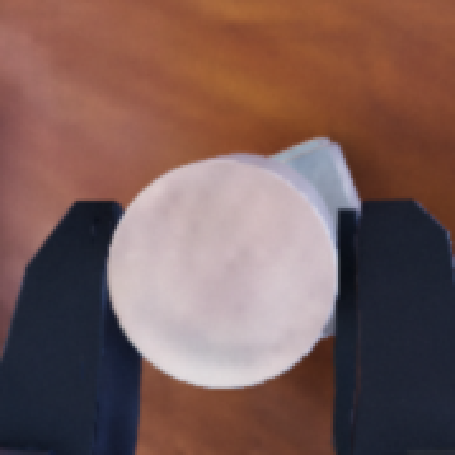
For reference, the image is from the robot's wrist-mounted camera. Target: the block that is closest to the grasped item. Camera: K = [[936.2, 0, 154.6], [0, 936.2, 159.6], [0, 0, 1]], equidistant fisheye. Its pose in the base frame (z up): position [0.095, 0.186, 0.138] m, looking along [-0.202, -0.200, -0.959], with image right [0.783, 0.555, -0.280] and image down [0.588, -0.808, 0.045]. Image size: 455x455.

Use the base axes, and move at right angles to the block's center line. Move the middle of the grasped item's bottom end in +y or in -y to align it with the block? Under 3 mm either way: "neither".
neither
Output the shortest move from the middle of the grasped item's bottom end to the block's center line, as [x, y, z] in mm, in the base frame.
[5.0, 0.3, 0.0]
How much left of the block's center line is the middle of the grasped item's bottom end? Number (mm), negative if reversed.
4.2
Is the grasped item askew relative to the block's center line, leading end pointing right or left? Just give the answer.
left
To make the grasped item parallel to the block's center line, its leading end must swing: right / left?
right
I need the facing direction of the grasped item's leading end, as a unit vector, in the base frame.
[-0.08, -0.07, -0.99]
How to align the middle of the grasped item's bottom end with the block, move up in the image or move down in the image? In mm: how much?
2.6 mm down
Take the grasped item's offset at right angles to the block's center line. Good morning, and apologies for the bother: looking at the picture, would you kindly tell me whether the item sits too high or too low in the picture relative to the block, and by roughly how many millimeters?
Too high, by 2.6 mm
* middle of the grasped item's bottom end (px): [241, 248]
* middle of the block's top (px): [271, 261]
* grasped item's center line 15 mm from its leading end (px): [232, 261]
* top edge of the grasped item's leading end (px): [242, 153]
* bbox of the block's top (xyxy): [152, 140, 394, 374]
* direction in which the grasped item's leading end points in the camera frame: [0.18, -0.03, 0.98]
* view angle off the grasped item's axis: 9°
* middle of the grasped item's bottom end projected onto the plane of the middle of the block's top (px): [246, 244]
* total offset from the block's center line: 5.0 mm
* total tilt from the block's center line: 6°
